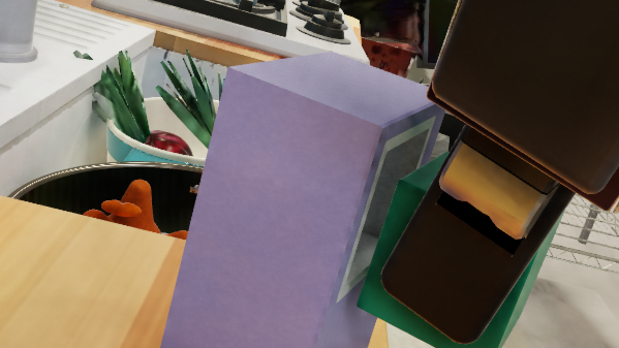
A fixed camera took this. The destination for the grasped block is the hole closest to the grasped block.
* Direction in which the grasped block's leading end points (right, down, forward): [-0.87, -0.39, 0.29]
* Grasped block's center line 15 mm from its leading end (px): [466, 254]
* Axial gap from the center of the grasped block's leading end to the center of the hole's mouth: 4.2 mm
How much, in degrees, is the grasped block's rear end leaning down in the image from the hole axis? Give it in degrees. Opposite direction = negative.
3
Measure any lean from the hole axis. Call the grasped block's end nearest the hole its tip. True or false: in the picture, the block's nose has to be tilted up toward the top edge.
False
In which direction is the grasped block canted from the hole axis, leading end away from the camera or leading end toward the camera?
Away
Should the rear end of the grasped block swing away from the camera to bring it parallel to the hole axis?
Yes
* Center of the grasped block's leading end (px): [402, 224]
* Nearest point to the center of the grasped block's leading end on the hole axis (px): [407, 210]
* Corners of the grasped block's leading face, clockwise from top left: [397, 179], [446, 149], [406, 260], [354, 307]
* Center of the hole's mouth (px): [389, 203]
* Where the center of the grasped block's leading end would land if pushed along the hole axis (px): [385, 216]
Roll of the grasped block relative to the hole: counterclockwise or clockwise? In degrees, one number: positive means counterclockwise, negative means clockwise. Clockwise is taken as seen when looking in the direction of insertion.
2
